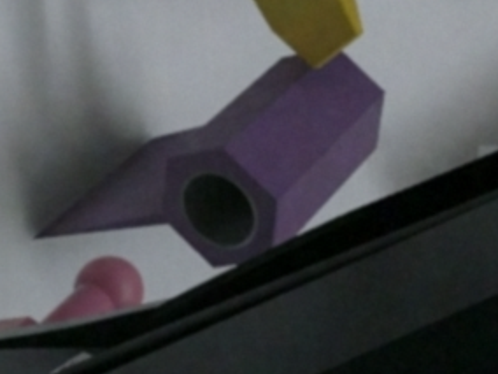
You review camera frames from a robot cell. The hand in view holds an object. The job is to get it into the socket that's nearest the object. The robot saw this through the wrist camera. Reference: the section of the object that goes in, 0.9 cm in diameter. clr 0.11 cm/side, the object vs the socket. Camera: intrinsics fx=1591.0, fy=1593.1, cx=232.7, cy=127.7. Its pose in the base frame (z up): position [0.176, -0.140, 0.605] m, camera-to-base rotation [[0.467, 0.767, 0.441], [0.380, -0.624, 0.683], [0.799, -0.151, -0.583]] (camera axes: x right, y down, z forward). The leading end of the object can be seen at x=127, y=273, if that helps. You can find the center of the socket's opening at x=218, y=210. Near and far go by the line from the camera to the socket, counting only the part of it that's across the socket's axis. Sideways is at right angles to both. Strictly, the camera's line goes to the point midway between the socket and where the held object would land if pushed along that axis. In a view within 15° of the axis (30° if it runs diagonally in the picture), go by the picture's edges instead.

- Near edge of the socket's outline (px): x=240, y=189
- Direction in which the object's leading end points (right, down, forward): [0.48, -0.43, 0.76]
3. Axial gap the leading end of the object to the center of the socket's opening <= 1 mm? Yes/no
No
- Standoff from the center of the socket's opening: 21 mm
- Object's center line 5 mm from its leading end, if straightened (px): x=106, y=292
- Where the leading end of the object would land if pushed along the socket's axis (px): x=205, y=198
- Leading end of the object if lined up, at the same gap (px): x=140, y=285
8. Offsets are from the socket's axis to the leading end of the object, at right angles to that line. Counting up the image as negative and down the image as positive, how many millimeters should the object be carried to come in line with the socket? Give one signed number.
+2 mm
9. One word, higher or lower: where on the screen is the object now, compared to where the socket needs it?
higher
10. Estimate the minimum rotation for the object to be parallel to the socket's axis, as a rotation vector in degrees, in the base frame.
[0, 0, 0]
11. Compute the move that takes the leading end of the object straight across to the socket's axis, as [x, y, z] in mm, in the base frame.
[1.9, -0.5, 1.3]
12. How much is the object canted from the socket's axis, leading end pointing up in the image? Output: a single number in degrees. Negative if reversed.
0
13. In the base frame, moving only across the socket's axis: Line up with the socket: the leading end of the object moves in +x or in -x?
+x
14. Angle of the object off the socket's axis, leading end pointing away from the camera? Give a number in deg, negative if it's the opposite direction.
0
